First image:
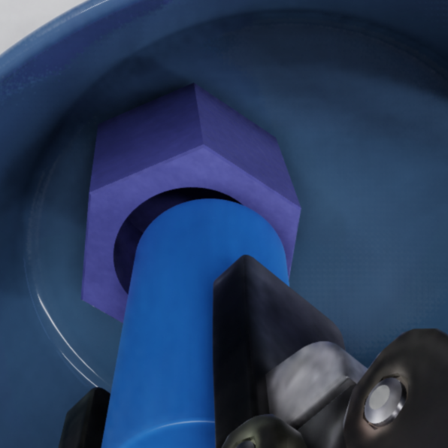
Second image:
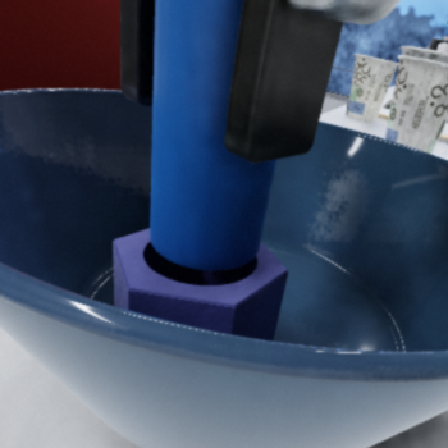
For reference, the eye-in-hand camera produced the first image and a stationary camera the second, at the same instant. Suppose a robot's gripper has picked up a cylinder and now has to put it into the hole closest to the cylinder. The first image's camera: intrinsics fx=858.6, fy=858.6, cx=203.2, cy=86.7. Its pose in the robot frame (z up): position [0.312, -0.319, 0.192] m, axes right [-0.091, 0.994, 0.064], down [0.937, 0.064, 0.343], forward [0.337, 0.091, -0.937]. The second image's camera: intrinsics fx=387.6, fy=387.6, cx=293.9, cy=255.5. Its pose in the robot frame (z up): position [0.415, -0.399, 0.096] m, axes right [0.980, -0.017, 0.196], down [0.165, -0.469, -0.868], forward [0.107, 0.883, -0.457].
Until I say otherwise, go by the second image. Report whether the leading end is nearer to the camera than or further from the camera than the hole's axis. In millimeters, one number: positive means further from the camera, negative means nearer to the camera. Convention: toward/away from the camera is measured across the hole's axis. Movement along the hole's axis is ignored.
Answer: 3.9
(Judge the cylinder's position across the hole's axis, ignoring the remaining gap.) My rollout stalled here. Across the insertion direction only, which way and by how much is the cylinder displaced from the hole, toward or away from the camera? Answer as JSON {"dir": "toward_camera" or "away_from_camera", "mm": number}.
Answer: {"dir": "away_from_camera", "mm": 3.9}
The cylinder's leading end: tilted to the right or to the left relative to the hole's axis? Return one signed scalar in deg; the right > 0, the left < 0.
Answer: 0
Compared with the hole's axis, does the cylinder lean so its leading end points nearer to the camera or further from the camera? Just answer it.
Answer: further
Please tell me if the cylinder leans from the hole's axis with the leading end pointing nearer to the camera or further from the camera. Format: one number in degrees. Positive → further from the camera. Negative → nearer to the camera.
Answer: 5
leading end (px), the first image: (210, 264)
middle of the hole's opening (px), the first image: (189, 255)
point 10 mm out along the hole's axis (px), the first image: (192, 283)
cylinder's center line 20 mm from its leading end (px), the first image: (208, 326)
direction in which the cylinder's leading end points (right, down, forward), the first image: [0.02, -0.35, 0.94]
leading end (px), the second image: (206, 240)
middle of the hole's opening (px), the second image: (202, 254)
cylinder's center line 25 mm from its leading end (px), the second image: (216, 154)
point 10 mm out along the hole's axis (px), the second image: (205, 221)
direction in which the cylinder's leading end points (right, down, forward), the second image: [-0.21, 0.82, 0.53]
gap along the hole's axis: 2.7 mm
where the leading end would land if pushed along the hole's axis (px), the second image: (205, 248)
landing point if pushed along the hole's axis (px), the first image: (209, 257)
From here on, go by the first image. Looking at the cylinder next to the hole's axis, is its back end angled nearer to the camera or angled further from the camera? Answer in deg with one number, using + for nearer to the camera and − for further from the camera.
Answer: 0
